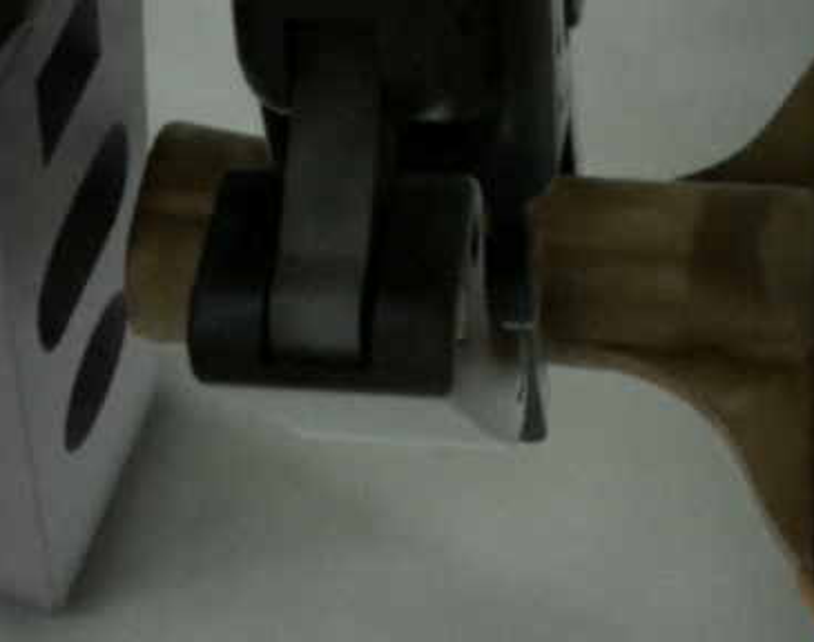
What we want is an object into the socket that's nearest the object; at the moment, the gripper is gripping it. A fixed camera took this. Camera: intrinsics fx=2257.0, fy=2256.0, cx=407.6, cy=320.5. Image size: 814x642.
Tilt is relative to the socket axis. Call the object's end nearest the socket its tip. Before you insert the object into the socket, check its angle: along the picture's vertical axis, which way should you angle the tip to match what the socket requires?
Up
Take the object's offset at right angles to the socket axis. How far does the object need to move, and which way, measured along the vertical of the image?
3.8 mm toward the bottom
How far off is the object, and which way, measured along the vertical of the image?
3.8 mm toward the top
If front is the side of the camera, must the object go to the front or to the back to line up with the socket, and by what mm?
To the front, 2.4 mm.
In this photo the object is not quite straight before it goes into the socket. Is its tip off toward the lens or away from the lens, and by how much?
Away from the lens, 4°
